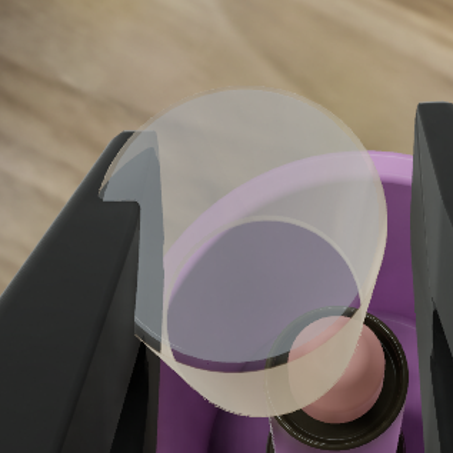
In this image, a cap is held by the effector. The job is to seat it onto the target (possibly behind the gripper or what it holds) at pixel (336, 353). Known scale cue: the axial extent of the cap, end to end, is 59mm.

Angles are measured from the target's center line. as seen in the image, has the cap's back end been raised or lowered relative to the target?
it's been lowered.
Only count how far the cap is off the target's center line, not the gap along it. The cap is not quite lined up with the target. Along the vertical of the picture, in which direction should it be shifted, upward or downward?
Downward
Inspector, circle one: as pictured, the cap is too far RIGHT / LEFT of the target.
Left
